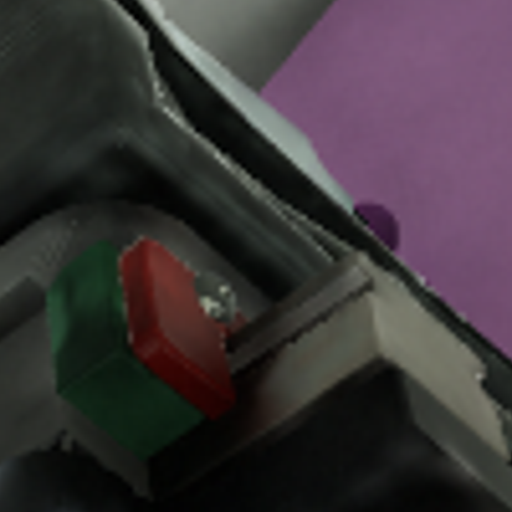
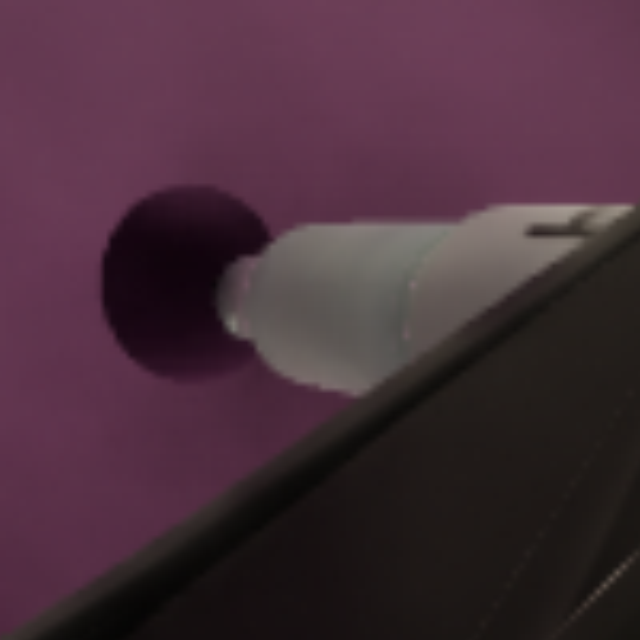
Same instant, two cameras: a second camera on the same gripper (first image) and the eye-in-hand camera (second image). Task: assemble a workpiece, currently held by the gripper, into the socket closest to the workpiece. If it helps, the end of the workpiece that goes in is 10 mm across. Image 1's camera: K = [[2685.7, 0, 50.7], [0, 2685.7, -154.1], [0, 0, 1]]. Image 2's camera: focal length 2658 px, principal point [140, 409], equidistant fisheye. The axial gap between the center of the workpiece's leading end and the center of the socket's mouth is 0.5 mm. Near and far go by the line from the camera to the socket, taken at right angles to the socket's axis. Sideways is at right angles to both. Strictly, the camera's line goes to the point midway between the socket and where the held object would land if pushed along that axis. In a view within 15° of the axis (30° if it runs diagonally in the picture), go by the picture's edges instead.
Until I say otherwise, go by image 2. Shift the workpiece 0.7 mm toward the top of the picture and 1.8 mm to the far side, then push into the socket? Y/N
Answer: No. That move goes the wrong way. Swing the workpiece's back end 3 degrees toward the top of the picture and 4 degrees to the far side, pivoting on its leading end. Move the workpiece 0.7 mm toward the top of the picture and 1.8 mm to the near side. Then guide it straight in.
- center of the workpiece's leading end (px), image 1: [360, 235]
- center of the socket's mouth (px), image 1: [348, 255]
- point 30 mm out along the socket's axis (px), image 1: [128, 68]
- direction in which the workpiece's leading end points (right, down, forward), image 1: [0.64, 0.52, 0.56]
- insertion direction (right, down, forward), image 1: [0.65, 0.58, 0.49]
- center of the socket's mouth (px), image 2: [192, 283]
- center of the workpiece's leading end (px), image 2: [228, 294]
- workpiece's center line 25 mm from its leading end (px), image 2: [428, 315]
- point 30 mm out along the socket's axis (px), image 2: [472, 265]
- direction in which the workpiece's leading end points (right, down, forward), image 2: [-0.33, -0.08, 0.94]
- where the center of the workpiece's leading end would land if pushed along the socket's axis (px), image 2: [225, 294]
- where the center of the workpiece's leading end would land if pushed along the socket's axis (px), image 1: [363, 237]
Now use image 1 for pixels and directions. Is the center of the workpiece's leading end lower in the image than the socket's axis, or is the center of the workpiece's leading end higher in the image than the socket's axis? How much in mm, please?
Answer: higher, 2.0 mm
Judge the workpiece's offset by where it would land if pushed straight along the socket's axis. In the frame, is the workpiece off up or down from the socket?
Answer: up
